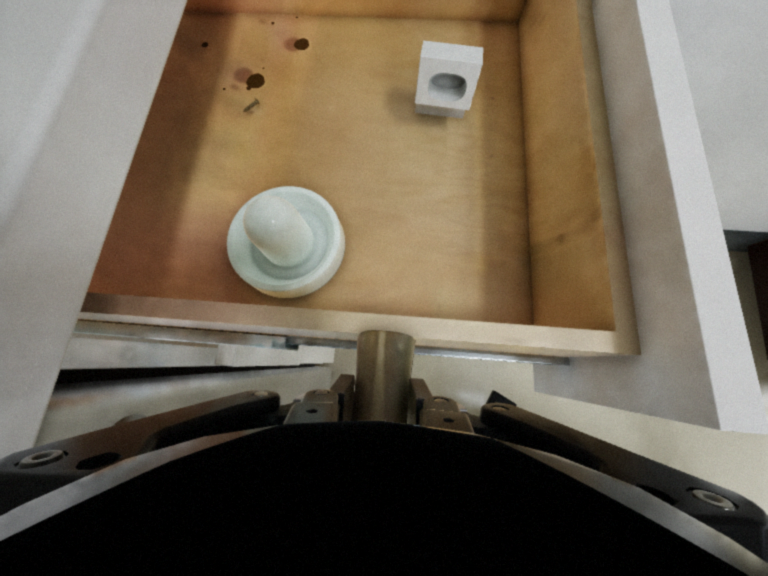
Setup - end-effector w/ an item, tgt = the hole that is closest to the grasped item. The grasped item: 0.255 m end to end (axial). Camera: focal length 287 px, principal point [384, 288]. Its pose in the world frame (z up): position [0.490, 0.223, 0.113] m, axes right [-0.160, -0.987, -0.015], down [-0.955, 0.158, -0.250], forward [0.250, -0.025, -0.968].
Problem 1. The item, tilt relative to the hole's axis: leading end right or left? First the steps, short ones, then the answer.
Leading end at [386, 338]
30 mm back along its center line: [381, 391]
If it were straight, that would be at [377, 394]
The difference has a component of 4.6 px right
At about 1.98 px/mm, that's 4.6 / 1.98 = 2.3 mm
Its back end leans asin(2.3 / 30) = 4° that way, so its leading end points left
Answer: left
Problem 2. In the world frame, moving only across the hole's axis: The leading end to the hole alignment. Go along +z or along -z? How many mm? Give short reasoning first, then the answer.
Move right ≈ 16.5 mm, along [-0.31, -0.95, 0.03]
Move to the far side ≈ -14.2 mm, along [-0.22, 0.04, -0.97]
z: 16.5 × 0.03 + -14.2 × -0.97 = 14.3 mm
Answer: 14.3 mm +z
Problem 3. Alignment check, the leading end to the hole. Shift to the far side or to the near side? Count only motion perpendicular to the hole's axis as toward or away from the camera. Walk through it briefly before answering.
Leading end at [386, 338], hole at [447, 87]
Gap along the axis ≈ 227.9 mm
Pushed straight in, it lands at [426, 102]
Its miss has a component of 16.8 px to the far side
Scale that way ≈ 1.19 px/mm
Offset = 16.8 / 1.19 = 14.1 mm
Answer: near side
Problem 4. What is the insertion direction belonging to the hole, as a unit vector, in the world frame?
[0.92, -0.31, -0.22]
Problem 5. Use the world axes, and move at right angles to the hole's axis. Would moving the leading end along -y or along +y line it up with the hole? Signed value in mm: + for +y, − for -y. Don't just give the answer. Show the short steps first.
Move right ≈ 16.5 mm, along [-0.31, -0.95, 0.03]
Move to the far side ≈ -14.2 mm, along [-0.22, 0.04, -0.97]
y: 16.5 × -0.95 + -14.2 × 0.04 = -16.2 mm
Answer: -16.2
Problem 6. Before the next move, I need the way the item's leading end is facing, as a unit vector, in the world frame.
[0.87, -0.22, -0.44]
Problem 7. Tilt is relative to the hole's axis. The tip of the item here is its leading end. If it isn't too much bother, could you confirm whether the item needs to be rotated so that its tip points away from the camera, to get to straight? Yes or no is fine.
No
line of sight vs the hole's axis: 27°
